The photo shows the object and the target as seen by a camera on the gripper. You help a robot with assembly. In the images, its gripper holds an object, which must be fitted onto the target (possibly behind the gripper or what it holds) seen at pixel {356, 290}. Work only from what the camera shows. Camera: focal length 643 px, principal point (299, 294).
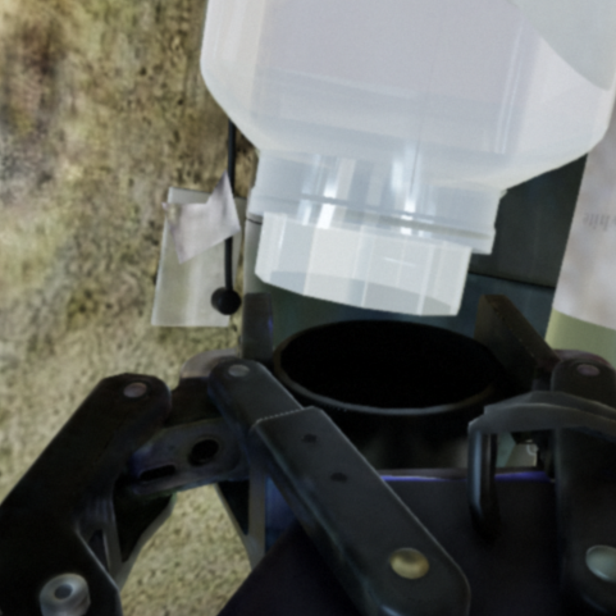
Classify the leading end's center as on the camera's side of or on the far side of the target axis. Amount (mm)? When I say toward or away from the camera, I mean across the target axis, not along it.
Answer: Unclear from this view: somewhere between 7.0 mm to the camera's side and 3.0 mm to the far side. I'd look again from closer, or from another side.

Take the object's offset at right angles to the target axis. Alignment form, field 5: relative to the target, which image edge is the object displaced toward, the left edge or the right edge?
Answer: Right edge

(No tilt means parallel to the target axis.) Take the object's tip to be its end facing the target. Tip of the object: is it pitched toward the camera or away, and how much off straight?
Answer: Toward, 10°
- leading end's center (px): (385, 358)
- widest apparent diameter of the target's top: 207 px
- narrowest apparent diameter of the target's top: 27 px
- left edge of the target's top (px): (256, 271)
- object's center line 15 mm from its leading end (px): (383, 414)
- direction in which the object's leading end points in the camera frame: [0.00, -0.95, -0.31]
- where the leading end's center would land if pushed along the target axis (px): (397, 298)
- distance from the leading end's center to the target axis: 9.7 mm
